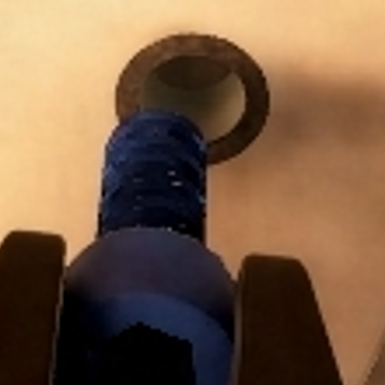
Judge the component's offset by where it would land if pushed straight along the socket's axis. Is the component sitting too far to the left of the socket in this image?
Yes
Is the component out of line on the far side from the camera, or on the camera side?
On the far side from the camera, 2 mm.
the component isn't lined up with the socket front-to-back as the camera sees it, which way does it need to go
forward, toward the camera
